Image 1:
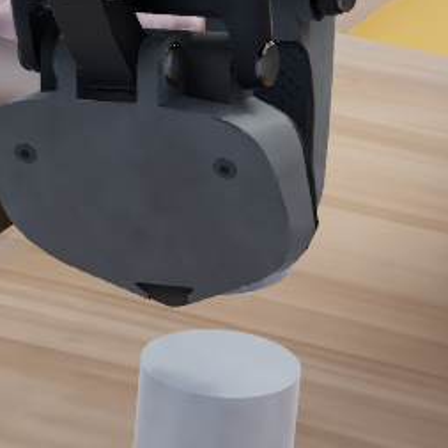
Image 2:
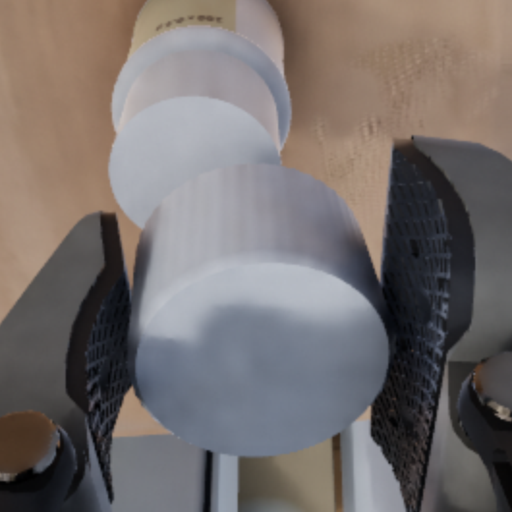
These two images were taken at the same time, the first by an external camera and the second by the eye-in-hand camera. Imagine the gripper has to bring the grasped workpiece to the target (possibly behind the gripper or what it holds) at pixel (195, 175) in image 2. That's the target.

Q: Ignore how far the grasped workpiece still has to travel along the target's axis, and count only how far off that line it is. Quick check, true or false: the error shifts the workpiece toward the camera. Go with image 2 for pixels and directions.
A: False
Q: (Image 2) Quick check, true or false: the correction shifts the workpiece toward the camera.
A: True
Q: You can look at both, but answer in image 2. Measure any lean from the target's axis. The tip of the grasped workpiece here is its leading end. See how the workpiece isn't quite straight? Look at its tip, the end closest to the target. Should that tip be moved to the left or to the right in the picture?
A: Right
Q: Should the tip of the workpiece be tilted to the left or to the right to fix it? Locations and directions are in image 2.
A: The tip should be tilted to the right.
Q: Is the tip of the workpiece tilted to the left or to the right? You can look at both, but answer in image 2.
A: The tip is tilted to the left.
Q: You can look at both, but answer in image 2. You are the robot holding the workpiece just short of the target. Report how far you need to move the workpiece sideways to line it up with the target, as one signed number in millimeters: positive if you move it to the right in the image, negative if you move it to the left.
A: -10.1 mm
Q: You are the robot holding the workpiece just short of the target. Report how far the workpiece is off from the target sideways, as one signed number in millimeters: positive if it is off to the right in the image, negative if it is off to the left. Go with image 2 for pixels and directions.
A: +10.1 mm
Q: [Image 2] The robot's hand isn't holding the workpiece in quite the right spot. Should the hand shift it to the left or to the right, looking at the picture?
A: It should shift it to the left.
